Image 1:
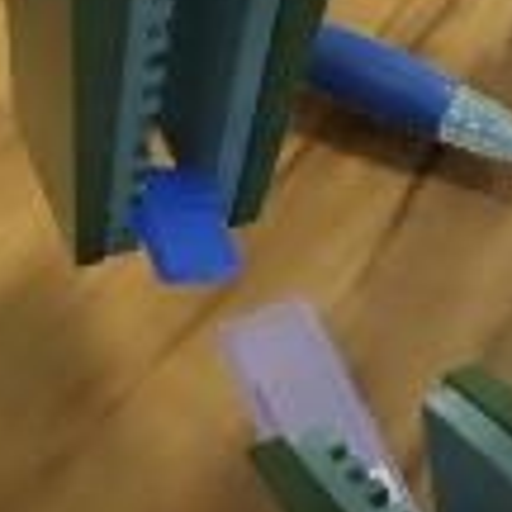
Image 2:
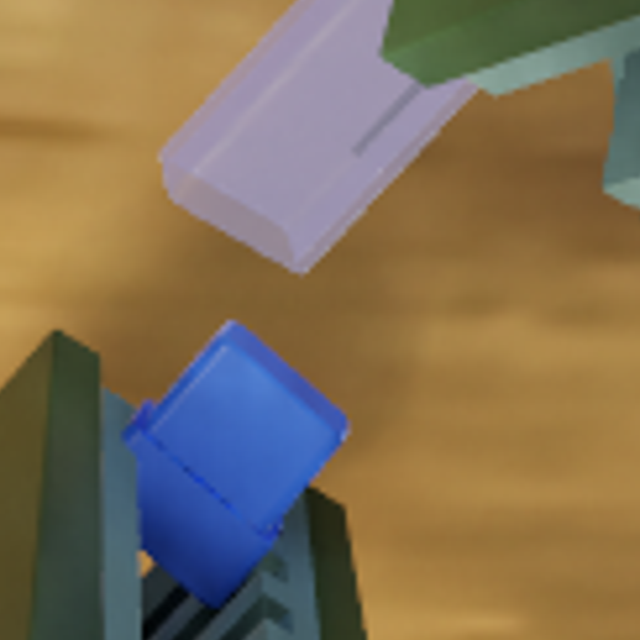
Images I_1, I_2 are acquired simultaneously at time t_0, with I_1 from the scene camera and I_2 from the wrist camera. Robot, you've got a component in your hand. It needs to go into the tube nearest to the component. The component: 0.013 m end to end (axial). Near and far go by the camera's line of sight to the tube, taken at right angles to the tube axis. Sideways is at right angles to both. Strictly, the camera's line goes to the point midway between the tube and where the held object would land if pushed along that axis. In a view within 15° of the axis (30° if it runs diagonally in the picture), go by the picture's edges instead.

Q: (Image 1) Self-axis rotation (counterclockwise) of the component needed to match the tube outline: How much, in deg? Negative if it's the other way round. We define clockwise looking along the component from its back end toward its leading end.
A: -29
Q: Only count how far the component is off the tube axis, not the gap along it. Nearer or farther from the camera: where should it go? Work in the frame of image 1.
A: farther
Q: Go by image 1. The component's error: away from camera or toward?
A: Toward the camera.
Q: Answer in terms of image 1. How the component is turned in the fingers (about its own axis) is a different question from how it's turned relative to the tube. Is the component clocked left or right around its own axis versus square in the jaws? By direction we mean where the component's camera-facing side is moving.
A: right
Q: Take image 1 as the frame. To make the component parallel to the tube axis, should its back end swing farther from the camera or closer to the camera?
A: farther
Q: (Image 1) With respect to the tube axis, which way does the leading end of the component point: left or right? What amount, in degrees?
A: left, 2 degrees
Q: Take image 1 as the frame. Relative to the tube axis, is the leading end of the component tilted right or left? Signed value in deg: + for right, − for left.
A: -2
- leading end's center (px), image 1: (201, 274)
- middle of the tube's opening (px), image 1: (260, 318)
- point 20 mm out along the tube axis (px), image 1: (194, 183)
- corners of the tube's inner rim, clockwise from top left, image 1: (220, 323), (301, 295), (299, 313), (220, 341)
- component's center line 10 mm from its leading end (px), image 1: (168, 197)
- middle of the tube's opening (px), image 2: (231, 214)
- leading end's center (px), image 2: (288, 377)
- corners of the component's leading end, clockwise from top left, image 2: (231, 314), (354, 420), (345, 441), (220, 332)
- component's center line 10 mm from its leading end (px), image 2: (180, 504)
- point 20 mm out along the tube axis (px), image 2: (20, 442)
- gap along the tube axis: 3.3 mm
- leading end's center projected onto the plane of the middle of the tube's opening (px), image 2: (324, 338)
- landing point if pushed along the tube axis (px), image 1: (213, 299)
